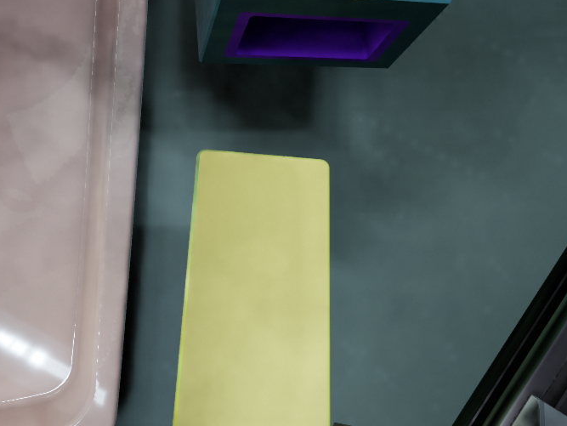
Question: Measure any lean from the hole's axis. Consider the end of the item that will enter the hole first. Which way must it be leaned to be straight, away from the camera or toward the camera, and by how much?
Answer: Toward the camera, 7°
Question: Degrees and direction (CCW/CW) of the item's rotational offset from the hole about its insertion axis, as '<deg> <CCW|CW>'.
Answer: 7 CCW
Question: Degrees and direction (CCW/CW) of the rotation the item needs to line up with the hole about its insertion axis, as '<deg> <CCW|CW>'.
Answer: 7 CW
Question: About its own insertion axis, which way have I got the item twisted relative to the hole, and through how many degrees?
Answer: Counterclockwise, through 7 degrees.
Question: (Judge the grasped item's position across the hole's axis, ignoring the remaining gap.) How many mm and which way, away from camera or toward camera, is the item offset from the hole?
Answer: 1.7 mm toward the camera.
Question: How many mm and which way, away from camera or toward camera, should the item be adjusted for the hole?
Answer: 1.7 mm away from the camera.
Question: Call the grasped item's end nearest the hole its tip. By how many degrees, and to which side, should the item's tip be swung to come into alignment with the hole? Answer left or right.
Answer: 7 degrees, left
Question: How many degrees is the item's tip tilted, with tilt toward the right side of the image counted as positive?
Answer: 7°
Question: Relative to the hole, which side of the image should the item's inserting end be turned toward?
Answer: Left
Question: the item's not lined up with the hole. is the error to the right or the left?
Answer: to the left
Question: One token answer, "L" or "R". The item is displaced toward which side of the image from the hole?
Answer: L
